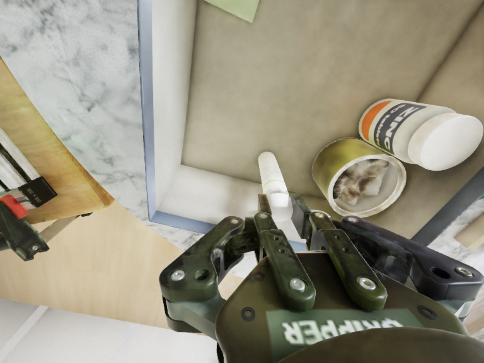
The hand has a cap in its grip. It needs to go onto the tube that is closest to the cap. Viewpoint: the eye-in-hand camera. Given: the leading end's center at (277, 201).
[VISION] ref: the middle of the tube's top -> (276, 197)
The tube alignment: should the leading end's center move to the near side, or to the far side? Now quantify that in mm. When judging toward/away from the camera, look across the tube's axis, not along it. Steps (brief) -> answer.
Leading end at (277, 201), tube at (276, 197)
Gap along the axis ≈ 10.6 mm
Pushed straight on, it lands at (275, 195)
Its miss has a component of 2.5 px to the near side
Scale that way ≈ 0.87 px/mm
Offset = 2.5 / 0.87 = 2.9 mm
Final answer: far side, 2.9 mm
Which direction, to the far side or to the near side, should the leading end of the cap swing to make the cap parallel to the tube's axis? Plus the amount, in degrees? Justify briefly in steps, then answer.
If it were straight, the cap would be seen about 36° from end-on
It's seen about 51° from end-on
Its rear end leans 51 - 36 = 15° to the far side, so its leading end points to the near side
Final answer: far side, 15°
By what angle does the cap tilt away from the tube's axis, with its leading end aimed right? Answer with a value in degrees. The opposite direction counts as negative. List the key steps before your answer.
Leading end at (277, 201)
10 mm back along its center line: (278, 210)
If it were straight, that would be at (279, 208)
The difference has a component of 1.0 px left
At about 1.18 px/mm, that's 1.0 / 1.18 = 0.8 mm
Its rear end leans asin(0.8 / 10) = 5° that way, so its leading end points right
Final answer: +5
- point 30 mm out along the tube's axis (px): (282, 218)
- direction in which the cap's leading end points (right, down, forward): [0.01, -0.70, 0.72]
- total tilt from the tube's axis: 15°
